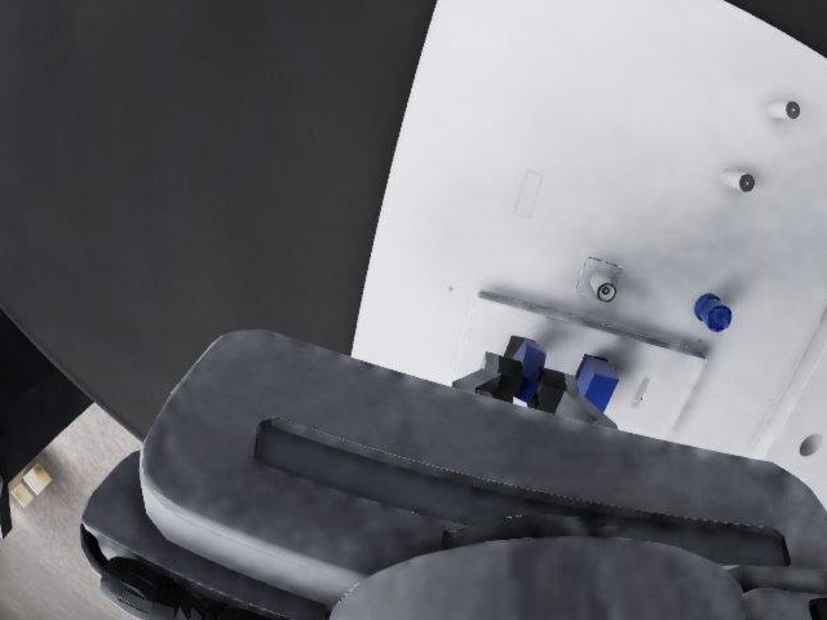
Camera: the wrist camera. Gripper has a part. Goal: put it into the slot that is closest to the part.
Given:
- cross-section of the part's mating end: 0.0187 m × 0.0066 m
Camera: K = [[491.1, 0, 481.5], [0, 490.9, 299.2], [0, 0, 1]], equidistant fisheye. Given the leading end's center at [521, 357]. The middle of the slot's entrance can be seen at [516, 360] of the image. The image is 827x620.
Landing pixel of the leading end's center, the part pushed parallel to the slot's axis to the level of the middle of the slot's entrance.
[520, 350]
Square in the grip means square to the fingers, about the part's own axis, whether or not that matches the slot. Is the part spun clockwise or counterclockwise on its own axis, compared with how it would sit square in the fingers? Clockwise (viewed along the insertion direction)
Clockwise
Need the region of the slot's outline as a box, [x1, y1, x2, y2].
[500, 338, 532, 381]
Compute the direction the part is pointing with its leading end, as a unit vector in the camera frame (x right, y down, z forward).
[0.03, -0.35, 0.94]
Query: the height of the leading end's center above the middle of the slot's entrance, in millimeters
7 mm
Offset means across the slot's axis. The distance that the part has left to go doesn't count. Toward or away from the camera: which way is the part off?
Toward the camera
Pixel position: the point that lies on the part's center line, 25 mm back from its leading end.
[524, 386]
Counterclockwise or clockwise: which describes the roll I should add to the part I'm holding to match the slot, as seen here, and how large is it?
Counterclockwise, 13.6°.
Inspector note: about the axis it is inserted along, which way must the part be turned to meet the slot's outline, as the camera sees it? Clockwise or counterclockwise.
counterclockwise
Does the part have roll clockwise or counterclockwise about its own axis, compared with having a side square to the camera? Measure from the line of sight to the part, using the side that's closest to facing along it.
Clockwise
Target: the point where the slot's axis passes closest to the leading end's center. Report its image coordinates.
[516, 367]
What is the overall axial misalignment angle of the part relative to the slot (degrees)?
0.9 degrees
